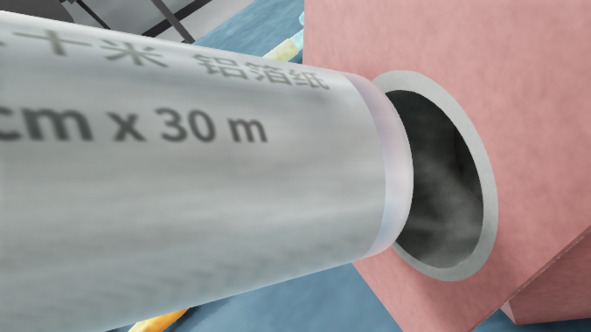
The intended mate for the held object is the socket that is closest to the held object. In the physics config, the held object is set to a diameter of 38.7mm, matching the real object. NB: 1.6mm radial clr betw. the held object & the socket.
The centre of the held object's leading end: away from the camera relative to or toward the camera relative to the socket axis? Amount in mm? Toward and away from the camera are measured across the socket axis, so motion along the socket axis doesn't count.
away, 5.1 mm
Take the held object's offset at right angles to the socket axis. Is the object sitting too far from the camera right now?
Yes
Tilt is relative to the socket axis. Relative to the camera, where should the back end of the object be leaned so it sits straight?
Away from the camera
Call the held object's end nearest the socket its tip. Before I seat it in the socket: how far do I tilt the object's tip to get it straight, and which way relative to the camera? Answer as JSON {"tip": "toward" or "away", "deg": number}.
{"tip": "toward", "deg": 7}
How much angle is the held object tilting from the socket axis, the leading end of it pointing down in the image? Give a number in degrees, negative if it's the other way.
11
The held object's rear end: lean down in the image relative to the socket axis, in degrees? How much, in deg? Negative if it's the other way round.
-11
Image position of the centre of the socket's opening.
(413, 187)
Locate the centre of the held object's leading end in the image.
(359, 170)
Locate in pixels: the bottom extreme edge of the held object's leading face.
(378, 251)
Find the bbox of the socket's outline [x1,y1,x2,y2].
[359, 90, 483, 268]
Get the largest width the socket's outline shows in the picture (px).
187 px
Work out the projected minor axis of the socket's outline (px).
110 px
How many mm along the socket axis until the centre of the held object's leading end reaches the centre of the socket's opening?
8.6 mm
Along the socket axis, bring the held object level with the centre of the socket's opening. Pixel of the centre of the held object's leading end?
(390, 160)
